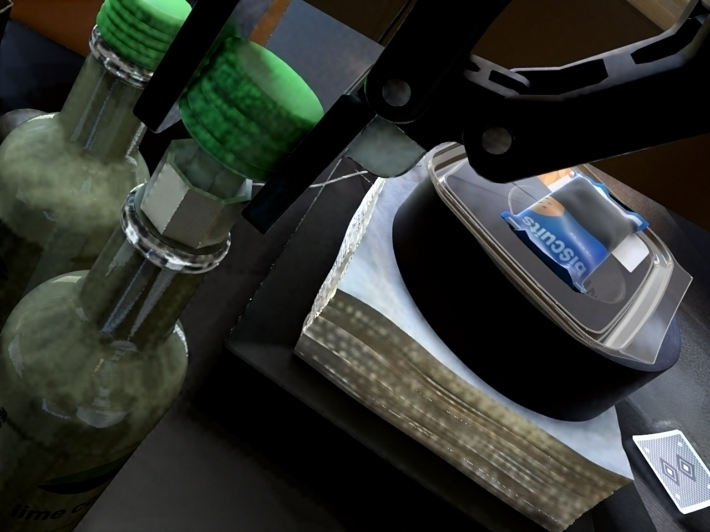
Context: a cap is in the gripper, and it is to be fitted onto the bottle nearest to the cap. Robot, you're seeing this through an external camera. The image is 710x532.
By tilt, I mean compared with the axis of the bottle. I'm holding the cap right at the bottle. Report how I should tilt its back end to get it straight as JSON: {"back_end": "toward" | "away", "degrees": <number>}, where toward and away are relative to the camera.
{"back_end": "toward", "degrees": 6}
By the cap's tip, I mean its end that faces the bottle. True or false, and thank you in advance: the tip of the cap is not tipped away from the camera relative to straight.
True
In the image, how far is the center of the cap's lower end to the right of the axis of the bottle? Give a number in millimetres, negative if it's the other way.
-0.1
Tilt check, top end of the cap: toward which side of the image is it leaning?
Right
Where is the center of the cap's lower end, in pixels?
(228, 140)
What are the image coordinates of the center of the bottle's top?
(211, 169)
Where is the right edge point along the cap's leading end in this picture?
(277, 179)
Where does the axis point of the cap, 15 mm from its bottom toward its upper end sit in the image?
(272, 87)
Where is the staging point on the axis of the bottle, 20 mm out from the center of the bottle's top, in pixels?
(255, 97)
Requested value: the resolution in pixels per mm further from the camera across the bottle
2.5
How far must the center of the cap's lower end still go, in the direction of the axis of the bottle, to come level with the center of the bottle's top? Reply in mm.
8.3 mm
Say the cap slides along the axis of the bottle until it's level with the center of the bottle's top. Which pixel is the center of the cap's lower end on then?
(211, 169)
